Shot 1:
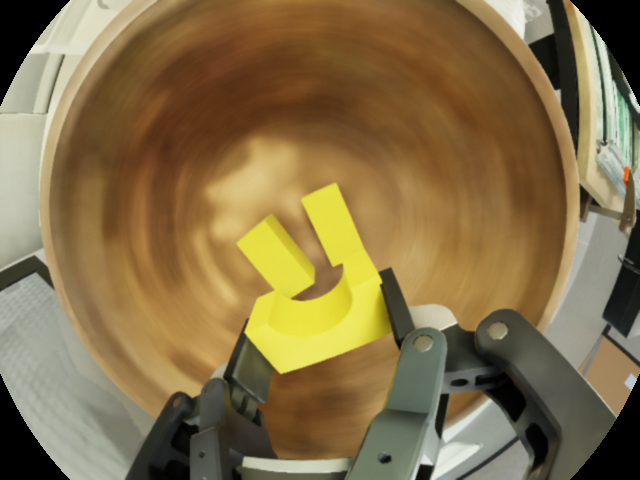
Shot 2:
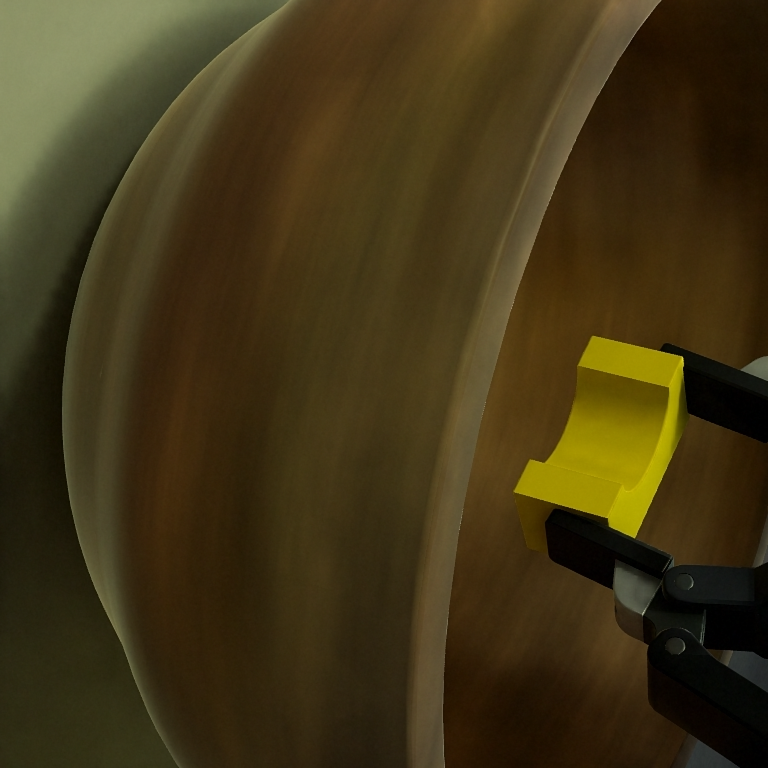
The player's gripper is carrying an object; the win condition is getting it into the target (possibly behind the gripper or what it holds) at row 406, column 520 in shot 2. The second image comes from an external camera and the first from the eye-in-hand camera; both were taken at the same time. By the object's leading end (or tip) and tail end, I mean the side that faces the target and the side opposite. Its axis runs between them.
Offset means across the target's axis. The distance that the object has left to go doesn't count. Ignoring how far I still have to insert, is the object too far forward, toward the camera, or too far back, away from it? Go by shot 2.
It's too far back.
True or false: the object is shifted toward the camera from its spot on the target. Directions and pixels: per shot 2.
False
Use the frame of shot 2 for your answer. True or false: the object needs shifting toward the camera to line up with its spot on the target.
True
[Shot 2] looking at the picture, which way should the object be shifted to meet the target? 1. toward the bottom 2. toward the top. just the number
2
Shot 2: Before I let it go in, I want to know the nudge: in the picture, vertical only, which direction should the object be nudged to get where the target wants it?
Up
